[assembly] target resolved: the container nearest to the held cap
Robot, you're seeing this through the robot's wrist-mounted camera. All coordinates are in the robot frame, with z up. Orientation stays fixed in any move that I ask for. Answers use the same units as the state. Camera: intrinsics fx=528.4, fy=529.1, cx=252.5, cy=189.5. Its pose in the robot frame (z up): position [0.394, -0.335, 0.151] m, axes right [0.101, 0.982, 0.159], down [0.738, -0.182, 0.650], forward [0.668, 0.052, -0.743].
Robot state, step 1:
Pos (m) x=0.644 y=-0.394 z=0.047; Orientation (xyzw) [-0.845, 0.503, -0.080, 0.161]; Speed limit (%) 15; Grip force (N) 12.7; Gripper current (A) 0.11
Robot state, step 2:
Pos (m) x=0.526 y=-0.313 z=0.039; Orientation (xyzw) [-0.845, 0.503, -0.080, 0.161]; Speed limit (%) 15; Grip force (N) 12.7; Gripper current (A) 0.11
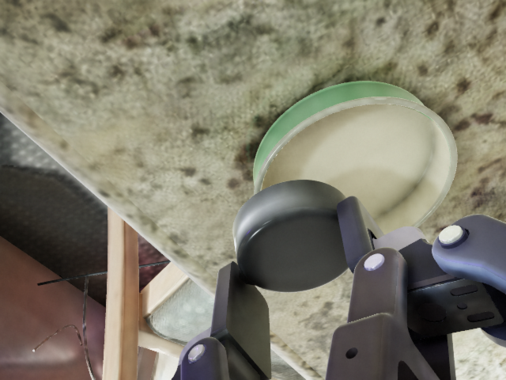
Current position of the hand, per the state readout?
x=0.526 y=-0.313 z=0.039

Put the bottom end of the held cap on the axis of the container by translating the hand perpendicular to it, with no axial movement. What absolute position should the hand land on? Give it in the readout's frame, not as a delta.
x=0.528 y=-0.287 z=0.039

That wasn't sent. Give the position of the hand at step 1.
x=0.644 y=-0.394 z=0.047
